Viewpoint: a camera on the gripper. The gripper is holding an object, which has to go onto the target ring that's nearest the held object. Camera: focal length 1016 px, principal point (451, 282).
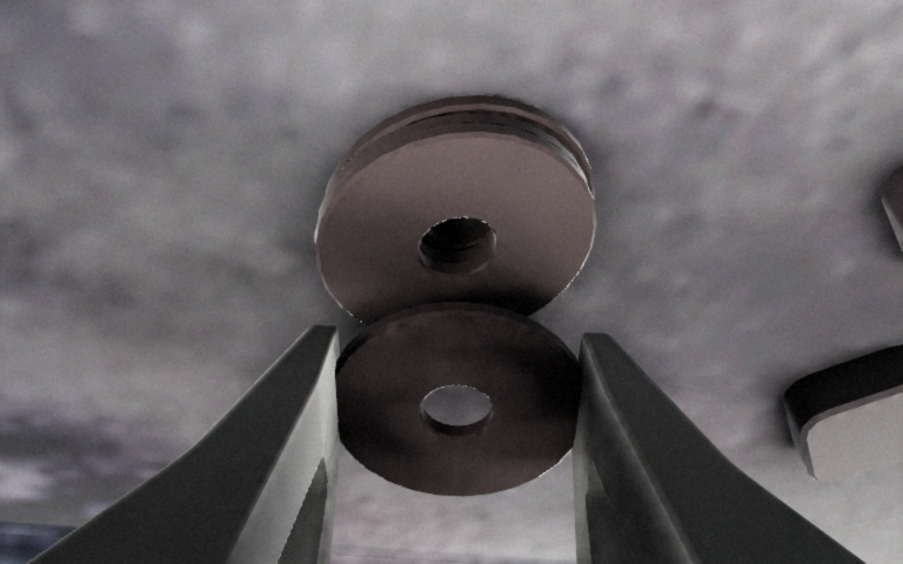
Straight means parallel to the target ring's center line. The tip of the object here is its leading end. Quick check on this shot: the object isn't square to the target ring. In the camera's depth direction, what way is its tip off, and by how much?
Away from the camera, 9°
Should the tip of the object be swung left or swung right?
It should be swung left.
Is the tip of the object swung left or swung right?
It's swung right.
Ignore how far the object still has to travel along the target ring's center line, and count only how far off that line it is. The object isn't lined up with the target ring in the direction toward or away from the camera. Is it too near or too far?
Too far
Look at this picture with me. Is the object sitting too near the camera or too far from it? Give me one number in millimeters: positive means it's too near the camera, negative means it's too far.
-19.0 mm
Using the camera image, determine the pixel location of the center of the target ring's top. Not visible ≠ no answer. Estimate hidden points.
(458, 248)
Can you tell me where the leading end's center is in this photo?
(457, 399)
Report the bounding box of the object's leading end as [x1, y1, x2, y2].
[329, 300, 586, 483]
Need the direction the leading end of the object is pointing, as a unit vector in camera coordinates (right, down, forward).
[0.02, -0.62, 0.79]
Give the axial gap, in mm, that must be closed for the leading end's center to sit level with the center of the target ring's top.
4.6 mm
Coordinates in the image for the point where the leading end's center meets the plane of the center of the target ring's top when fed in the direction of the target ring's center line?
(451, 367)
